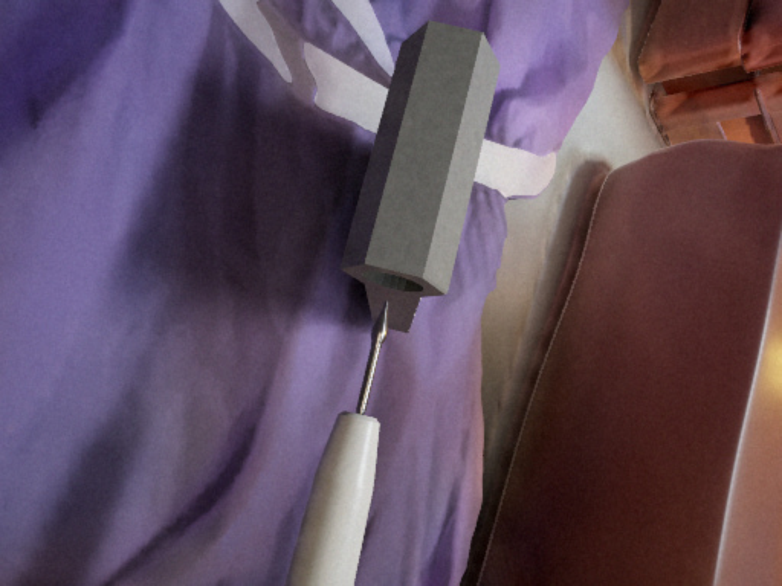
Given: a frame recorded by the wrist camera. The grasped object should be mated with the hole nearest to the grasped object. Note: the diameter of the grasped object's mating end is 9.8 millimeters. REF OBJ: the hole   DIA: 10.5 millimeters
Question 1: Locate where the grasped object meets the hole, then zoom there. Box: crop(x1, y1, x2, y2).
crop(230, 230, 520, 520)
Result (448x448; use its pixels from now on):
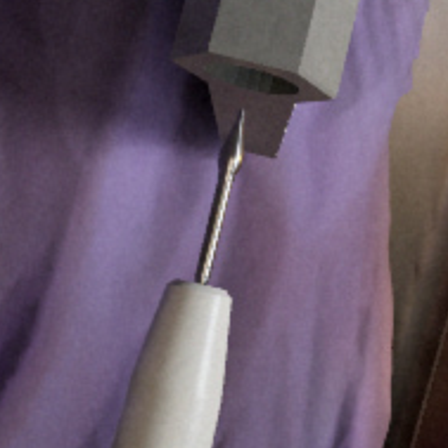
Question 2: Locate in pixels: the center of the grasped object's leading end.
[242, 108]
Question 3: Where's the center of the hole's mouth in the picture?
[251, 79]
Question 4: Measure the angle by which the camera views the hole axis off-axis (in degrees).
77 degrees
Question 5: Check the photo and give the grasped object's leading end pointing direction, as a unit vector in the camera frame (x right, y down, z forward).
[0.22, -0.95, 0.22]
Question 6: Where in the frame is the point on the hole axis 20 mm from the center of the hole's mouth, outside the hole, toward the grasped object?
[205, 261]
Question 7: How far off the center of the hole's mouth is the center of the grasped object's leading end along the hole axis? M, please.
0.003 m
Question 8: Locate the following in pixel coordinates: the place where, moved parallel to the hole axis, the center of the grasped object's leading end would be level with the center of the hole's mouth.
[249, 82]
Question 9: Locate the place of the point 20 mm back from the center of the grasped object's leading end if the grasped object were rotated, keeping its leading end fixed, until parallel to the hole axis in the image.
[196, 289]
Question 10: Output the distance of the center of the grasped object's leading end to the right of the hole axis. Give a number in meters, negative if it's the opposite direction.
0.000
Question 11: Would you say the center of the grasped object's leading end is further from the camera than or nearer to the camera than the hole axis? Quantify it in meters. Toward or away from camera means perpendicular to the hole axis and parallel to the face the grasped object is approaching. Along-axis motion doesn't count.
Further, 0.002 m
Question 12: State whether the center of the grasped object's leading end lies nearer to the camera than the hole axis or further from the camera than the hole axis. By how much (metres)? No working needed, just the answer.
Further, 0.002 m
